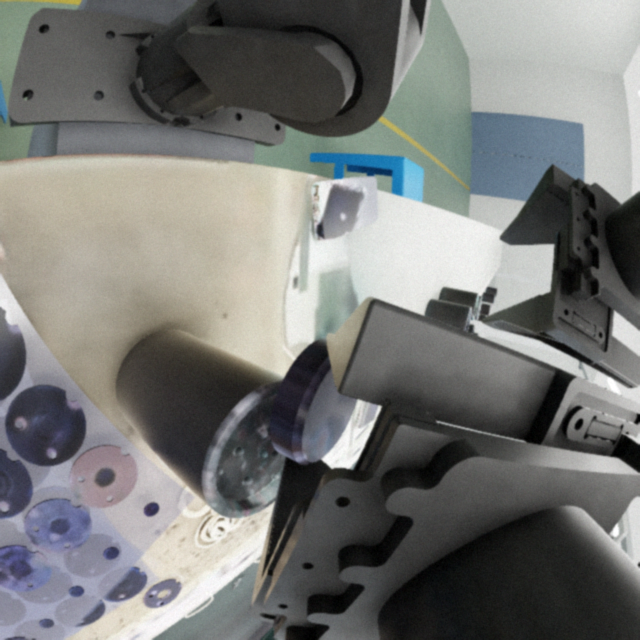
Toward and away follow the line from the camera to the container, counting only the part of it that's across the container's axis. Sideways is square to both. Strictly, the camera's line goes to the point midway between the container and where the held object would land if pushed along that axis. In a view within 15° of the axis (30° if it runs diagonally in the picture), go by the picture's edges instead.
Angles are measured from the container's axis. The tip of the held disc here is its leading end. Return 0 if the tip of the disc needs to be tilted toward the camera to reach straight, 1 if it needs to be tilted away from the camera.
1
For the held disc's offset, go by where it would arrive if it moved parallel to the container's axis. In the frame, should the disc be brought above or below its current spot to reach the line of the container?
Below
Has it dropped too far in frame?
No
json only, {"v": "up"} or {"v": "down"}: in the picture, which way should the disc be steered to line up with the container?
{"v": "down"}
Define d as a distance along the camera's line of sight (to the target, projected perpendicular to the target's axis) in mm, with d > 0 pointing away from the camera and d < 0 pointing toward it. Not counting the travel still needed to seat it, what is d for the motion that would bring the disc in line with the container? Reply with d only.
-2.8
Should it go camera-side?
Yes.
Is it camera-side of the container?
No.
